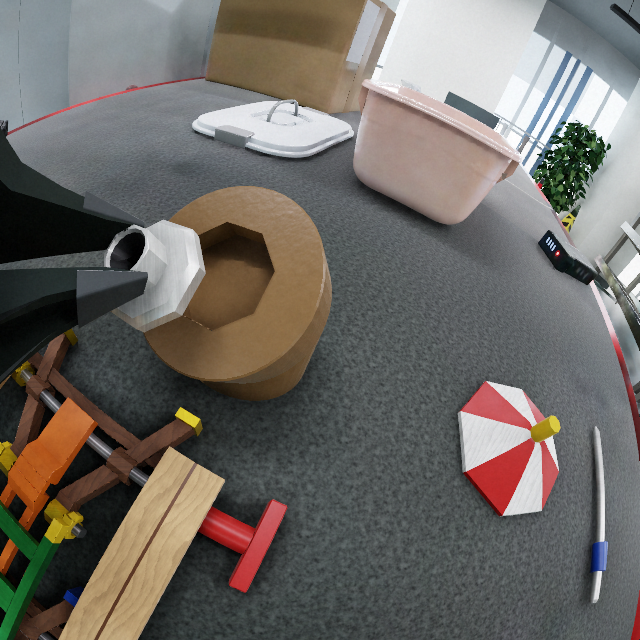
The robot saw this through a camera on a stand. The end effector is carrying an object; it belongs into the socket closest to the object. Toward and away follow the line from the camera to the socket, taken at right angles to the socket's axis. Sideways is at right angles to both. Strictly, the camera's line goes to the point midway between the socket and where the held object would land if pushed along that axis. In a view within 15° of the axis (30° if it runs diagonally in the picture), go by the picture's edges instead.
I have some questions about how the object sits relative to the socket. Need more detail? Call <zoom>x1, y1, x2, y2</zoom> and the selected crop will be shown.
<zoom>60, 110, 370, 420</zoom>
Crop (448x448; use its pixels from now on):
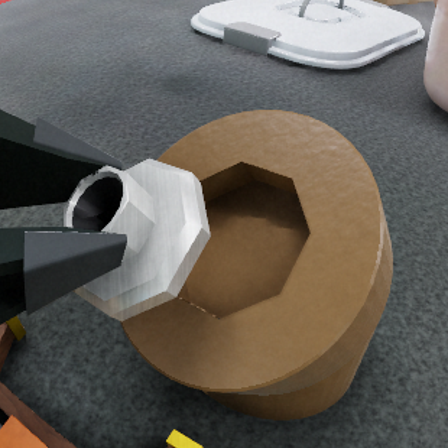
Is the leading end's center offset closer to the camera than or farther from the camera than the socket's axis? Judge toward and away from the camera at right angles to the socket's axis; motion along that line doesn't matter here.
farther
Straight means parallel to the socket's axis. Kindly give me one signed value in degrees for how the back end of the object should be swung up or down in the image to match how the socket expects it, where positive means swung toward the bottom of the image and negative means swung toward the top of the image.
+4°
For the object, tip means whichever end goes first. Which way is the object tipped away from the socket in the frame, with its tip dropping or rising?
dropping
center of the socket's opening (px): (229,235)
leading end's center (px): (139,239)
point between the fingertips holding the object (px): (116,215)
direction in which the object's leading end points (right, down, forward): [0.10, 0.29, 0.95]
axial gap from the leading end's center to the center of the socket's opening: 20.6 mm
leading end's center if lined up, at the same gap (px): (200,209)
